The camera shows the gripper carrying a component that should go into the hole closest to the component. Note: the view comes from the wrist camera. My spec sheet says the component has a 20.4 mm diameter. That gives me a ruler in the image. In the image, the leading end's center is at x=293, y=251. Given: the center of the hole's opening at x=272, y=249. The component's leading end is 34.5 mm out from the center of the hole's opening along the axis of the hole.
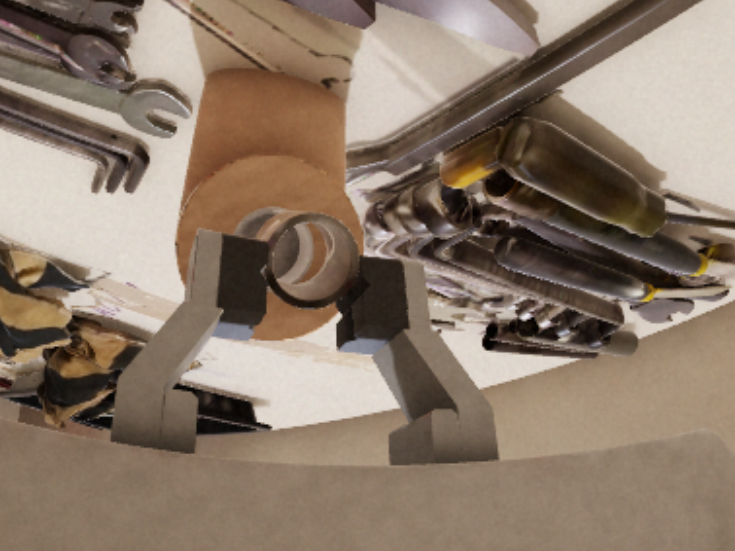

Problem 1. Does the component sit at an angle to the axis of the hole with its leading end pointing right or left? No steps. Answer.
right

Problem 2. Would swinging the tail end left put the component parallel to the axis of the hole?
no

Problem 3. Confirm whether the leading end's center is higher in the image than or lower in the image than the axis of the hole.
higher

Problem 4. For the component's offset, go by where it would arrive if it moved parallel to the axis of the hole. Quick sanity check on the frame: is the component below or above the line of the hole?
Above

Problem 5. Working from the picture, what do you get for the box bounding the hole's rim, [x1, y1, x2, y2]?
[233, 210, 310, 288]

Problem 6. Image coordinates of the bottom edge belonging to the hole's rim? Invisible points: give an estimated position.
x=272, y=288

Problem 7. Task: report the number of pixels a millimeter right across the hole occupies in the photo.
3.3

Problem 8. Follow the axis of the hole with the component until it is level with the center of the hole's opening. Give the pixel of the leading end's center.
x=270, y=242

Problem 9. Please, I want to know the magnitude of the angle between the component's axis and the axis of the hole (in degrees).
3°
